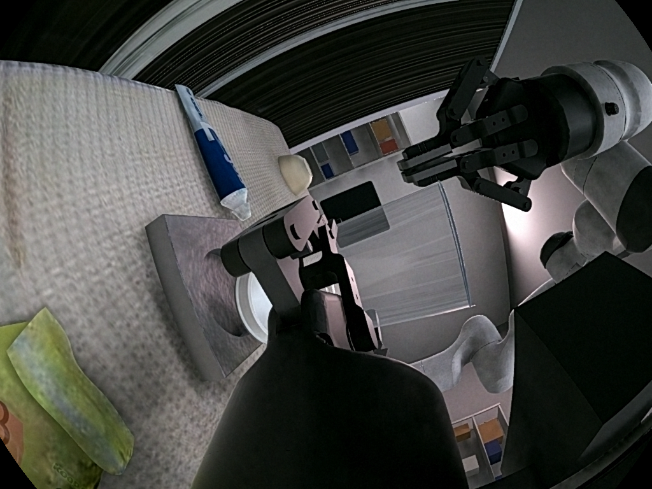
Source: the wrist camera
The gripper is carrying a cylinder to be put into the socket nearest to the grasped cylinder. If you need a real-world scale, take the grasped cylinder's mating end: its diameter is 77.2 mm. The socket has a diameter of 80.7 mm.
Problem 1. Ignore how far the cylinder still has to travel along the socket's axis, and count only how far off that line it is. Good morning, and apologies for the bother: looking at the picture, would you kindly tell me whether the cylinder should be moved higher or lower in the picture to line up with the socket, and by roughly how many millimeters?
Higher, by 17 mm
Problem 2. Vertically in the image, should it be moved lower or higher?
Higher
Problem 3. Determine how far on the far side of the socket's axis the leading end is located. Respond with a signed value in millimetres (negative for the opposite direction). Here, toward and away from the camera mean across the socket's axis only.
4
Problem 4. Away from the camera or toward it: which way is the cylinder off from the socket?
away
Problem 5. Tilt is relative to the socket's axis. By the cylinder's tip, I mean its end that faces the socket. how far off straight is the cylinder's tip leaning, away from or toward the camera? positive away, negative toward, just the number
+15°
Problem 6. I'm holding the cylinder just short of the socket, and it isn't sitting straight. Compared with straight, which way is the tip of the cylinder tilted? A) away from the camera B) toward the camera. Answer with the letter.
A
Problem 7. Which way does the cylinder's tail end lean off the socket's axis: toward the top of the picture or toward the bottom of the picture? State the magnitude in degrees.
4° down
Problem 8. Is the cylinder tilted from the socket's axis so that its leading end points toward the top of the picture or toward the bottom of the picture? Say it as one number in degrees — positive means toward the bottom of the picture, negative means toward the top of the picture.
-4
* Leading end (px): [269, 299]
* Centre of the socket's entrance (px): [232, 291]
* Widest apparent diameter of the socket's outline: 92 px
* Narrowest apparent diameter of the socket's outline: 51 px
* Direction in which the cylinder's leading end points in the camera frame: [-0.85, 0.28, 0.45]
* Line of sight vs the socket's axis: 56°
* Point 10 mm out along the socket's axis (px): [241, 288]
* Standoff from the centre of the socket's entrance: 30 mm
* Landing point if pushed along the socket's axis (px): [241, 308]
